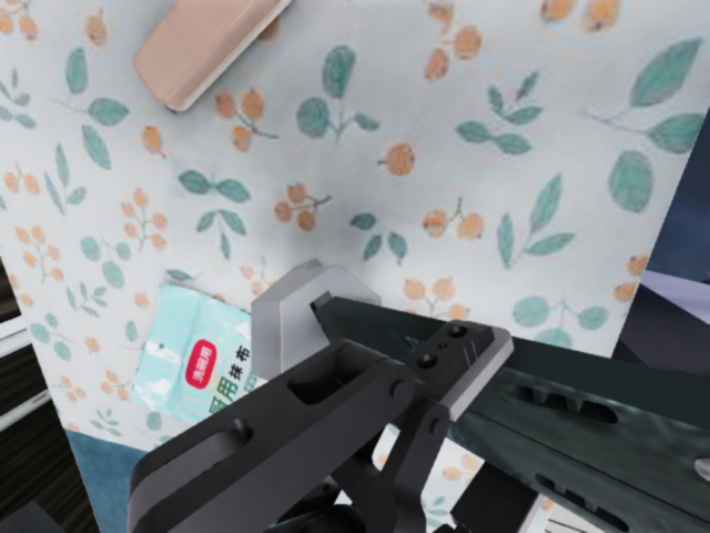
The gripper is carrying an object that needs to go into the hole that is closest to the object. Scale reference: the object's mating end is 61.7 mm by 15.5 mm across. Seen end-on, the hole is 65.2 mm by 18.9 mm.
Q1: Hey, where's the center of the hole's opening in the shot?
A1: (339, 335)
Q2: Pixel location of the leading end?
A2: (339, 337)
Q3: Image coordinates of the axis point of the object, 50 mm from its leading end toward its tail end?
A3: (386, 357)
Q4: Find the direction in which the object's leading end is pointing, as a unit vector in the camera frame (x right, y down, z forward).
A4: [-0.59, -0.04, 0.81]
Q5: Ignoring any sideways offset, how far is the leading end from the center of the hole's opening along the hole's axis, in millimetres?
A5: 4.4 mm
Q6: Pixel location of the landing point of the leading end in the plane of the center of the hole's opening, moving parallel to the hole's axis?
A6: (335, 337)
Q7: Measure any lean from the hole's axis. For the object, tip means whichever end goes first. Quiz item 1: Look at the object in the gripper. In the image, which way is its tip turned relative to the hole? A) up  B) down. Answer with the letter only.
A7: A
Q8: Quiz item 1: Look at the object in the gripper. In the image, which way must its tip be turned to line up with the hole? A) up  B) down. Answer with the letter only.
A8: B
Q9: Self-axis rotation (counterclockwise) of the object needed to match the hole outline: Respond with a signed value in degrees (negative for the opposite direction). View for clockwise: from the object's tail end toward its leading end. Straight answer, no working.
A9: 0
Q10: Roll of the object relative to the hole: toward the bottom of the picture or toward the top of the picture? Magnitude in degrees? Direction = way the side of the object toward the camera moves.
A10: 0 degrees
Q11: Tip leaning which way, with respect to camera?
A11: Away from the camera.
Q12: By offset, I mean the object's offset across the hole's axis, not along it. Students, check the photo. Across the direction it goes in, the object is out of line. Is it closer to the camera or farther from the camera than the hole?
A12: Closer
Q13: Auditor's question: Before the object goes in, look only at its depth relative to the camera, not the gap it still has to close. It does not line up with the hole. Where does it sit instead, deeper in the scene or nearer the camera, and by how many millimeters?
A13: Nearer the camera, 3.1 mm
